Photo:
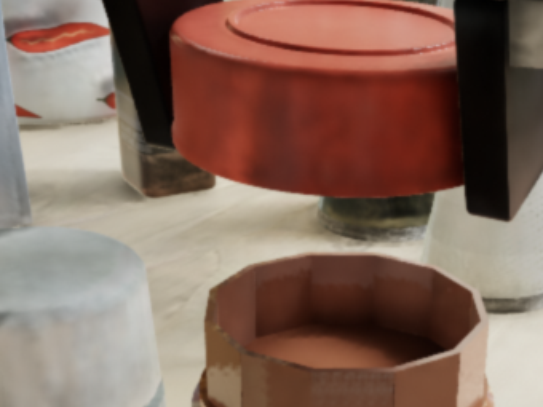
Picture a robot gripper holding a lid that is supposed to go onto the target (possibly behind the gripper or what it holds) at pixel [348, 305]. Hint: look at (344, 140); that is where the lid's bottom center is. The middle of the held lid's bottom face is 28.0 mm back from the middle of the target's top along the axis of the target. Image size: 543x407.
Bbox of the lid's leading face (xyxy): [172, 94, 510, 199]
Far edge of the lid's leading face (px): (345, 93)
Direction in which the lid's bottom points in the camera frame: [-0.07, 0.88, 0.46]
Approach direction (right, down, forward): [-0.06, 0.89, 0.45]
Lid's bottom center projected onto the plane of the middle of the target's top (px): (342, 292)
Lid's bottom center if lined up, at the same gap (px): (350, 150)

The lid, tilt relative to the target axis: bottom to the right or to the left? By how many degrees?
Left, 1°

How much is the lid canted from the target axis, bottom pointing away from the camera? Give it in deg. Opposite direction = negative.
1

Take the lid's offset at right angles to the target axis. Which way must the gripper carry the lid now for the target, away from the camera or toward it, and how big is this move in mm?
Toward the camera, 5.4 mm.

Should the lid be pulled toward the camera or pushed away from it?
pulled
